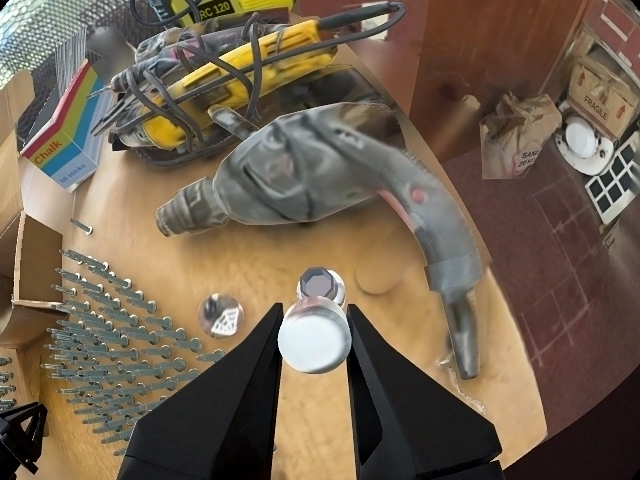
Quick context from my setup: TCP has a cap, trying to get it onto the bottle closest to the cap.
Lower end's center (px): [315, 327]
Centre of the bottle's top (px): [316, 283]
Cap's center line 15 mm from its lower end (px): [314, 338]
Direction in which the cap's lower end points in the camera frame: [0.00, 0.03, 1.00]
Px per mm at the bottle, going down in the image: 1.6
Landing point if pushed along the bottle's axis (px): [324, 331]
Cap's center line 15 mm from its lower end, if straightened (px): [310, 325]
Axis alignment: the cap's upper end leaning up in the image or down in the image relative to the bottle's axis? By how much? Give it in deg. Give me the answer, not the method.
Down, 20 degrees
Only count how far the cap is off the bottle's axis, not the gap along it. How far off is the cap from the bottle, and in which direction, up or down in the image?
29 mm down
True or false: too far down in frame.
True
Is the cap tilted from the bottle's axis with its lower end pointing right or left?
Left
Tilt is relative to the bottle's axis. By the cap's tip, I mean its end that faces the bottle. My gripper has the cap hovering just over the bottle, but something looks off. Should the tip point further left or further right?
Further right.
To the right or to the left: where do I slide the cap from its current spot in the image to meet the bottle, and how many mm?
To the left, 5 mm
